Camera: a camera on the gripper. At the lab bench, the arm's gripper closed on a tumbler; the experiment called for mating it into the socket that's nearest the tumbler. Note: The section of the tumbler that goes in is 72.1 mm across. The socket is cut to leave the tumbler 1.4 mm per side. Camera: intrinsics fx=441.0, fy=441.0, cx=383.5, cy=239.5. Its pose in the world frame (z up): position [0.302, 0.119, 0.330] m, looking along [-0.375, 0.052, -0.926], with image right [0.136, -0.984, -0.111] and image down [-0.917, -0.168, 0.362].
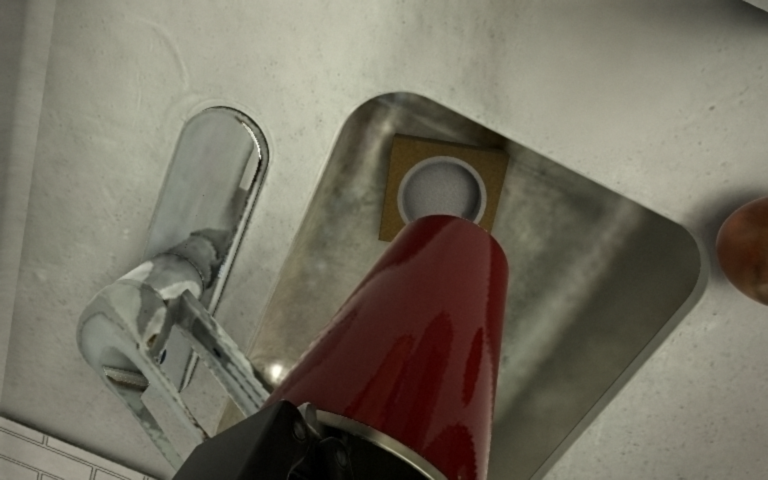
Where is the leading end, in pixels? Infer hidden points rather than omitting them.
(448, 265)

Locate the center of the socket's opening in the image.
(441, 200)

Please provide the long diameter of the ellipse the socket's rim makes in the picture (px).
79

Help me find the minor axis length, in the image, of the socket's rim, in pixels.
75

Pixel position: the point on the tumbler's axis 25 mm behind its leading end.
(437, 291)

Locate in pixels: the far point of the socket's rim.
(443, 237)

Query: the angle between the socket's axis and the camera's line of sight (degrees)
16

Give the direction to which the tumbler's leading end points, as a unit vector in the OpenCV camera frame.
[0.35, -0.52, 0.78]

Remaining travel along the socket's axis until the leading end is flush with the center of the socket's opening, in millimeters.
Hard to tell from this far: probably 137 to 181 mm. A closer look would help.

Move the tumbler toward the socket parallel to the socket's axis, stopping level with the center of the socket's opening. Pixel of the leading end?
(443, 190)

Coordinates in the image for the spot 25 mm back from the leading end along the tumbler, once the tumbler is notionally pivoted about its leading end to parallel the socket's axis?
(449, 284)

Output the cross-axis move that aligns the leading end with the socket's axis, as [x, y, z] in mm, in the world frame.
[-10.0, 0.5, 0.0]

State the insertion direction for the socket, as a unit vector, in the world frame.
[0.00, 0.00, -1.00]

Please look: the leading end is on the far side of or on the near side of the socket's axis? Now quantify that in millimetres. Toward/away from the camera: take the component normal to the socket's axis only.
9.6 mm to the near side

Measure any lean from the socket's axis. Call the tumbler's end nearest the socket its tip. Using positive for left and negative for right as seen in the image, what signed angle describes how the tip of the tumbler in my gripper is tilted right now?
-15°

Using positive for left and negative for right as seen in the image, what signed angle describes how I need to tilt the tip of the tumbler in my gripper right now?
15°

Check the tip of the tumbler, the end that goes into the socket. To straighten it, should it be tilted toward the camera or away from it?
Away from it

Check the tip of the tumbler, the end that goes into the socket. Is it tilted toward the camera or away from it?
Toward the camera

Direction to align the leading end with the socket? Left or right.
Left
